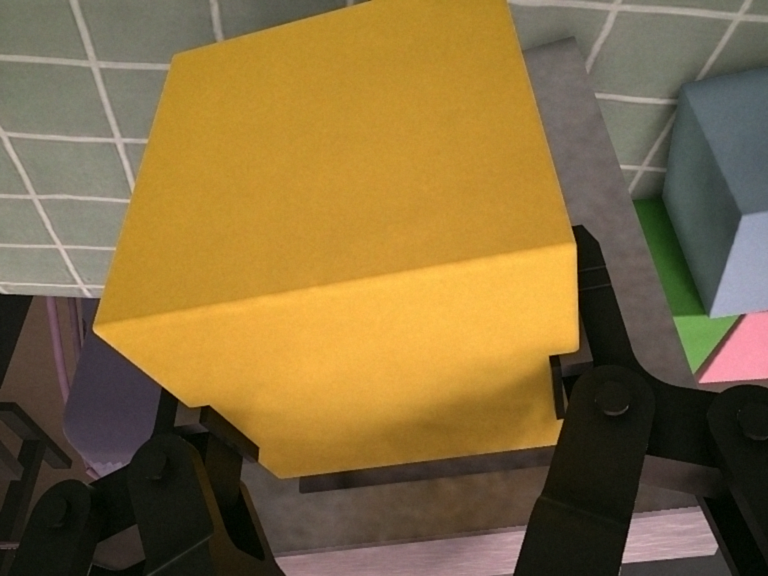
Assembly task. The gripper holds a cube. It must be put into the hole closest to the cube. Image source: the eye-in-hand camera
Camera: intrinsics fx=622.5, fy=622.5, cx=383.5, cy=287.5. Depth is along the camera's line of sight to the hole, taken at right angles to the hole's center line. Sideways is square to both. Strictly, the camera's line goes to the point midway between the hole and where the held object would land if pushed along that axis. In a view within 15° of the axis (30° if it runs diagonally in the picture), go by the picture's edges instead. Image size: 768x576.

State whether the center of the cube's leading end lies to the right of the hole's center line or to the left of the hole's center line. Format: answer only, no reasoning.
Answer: Right

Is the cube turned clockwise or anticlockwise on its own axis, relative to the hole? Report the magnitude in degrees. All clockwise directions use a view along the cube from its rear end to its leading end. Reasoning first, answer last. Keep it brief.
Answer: Across its leading end, its midline runs from (286, 354) to (550, 307)
Matched to the hole, that would run from (286, 352) to (550, 309)
So it's rolled about 1° anticlockwise
So: Anticlockwise, 1°

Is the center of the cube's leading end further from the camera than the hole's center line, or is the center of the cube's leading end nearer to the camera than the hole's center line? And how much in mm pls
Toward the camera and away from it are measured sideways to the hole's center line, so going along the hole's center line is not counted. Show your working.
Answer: Leading end at (412, 332), hole at (421, 353)
Gap along the axis ≈ 19.0 mm
Pushed straight in, it lands at (431, 364)
Its miss has a component of 13.7 px nearer to the camera
Scale that way ≈ 3.03 px/mm
Offset = 13.7 / 3.03 = 4.5 mm
So: Nearer, 4.5 mm

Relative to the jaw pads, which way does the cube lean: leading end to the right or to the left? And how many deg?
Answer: 0°

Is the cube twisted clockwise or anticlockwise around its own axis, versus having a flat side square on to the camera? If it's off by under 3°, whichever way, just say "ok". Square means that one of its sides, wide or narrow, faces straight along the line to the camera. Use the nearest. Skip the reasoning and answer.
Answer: Clockwise

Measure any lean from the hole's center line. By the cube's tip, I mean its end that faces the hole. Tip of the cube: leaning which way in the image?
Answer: Left

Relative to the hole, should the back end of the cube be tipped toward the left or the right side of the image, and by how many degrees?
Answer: Toward the left side, 3 degrees
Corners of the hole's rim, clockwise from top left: (308, 278), (525, 230), (574, 461), (298, 498)
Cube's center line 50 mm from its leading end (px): (356, 204)
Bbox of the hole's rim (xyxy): [298, 230, 574, 498]
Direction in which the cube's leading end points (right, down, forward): [0.26, 0.56, 0.79]
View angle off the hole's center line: 31°
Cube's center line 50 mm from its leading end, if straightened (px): (343, 210)
